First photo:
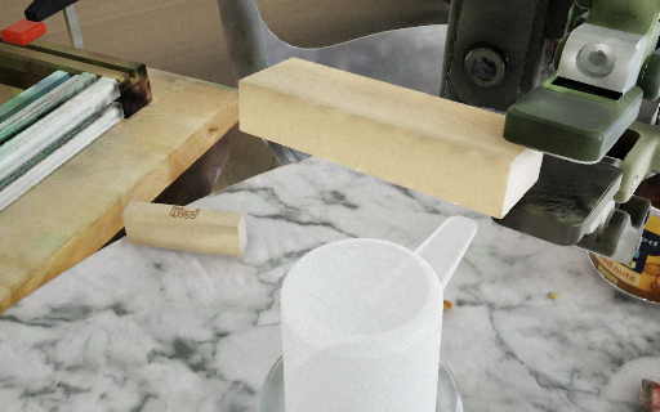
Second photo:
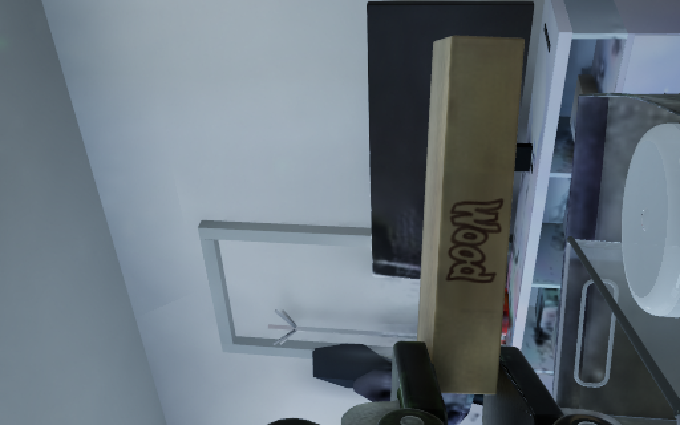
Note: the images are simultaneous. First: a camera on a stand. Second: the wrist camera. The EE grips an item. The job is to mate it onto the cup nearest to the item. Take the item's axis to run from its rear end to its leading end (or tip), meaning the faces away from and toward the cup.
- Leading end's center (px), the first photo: (382, 154)
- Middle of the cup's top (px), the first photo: (361, 285)
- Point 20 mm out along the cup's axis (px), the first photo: (361, 228)
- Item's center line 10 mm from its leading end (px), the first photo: (386, 118)
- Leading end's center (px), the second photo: (496, 214)
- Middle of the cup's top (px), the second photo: (642, 218)
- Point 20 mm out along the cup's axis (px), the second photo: (553, 214)
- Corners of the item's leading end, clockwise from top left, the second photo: (495, 43), (525, 37), (497, 396), (474, 352)
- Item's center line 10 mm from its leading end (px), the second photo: (451, 212)
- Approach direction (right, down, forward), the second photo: [0.99, 0.04, -0.13]
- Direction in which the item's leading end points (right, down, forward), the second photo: [1.00, 0.03, 0.03]
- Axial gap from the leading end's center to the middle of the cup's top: 34 mm
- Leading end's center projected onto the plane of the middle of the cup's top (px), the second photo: (660, 221)
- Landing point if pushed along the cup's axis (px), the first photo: (379, 254)

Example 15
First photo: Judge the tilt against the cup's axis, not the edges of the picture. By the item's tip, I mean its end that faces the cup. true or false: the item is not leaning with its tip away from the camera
true

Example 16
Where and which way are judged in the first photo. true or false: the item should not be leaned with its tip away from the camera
false

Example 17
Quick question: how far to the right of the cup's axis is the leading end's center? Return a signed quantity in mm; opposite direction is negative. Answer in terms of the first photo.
5

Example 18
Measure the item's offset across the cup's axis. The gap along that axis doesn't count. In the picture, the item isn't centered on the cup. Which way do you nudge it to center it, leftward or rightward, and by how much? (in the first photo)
Leftward, 5 mm

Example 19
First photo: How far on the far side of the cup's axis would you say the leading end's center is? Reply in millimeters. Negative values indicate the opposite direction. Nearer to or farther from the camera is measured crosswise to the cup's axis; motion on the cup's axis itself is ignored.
13

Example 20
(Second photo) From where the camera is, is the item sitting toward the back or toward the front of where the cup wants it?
front

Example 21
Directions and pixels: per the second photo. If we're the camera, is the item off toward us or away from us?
toward us
